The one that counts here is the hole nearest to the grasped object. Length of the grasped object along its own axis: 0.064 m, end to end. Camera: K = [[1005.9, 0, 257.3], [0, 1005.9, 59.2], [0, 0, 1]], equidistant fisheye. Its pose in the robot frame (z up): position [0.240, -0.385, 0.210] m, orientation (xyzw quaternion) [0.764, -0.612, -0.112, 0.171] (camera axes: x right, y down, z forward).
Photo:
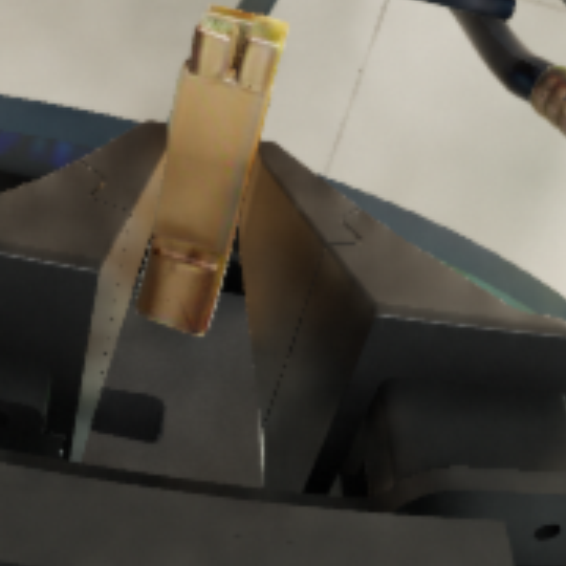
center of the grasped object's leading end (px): [174, 313]
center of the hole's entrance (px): [122, 413]
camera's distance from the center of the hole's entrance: 21.9 cm
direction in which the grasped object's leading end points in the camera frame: [-0.22, 0.86, 0.46]
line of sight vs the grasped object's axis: 47.5°
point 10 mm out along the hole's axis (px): [129, 380]
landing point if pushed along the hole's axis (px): [148, 424]
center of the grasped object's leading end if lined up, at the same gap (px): [146, 302]

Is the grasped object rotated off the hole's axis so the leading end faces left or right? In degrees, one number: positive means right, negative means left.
+0.2

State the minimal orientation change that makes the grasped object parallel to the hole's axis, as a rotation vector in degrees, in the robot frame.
[0, 5, -1]

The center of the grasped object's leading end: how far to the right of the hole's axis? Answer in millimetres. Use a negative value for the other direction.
+6

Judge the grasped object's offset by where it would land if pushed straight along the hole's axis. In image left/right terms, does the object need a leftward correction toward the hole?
Yes

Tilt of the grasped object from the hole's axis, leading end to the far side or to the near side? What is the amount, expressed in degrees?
far side, 5.0°

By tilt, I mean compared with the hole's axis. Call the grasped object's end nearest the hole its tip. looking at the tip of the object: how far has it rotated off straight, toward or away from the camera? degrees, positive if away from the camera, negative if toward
+5.0°

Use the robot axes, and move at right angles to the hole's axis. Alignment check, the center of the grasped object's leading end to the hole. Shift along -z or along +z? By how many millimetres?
-z, 2 mm

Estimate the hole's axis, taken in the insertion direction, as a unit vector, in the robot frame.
[-1.00, 0.00, 0.00]
